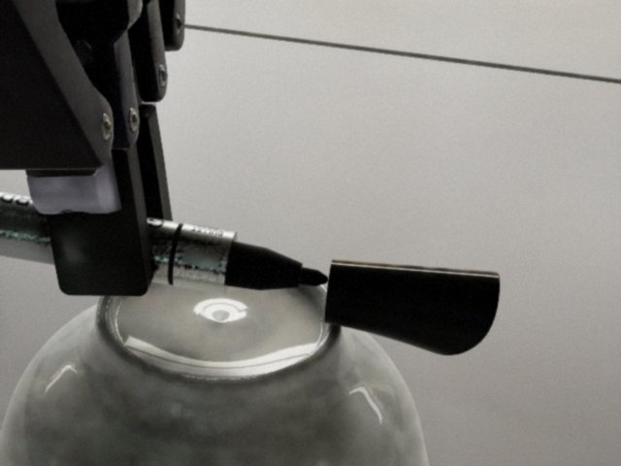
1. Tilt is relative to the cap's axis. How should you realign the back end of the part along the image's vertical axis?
Tilt it down
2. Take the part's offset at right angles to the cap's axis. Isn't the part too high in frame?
Yes
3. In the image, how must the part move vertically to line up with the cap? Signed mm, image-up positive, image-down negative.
-2.6 mm
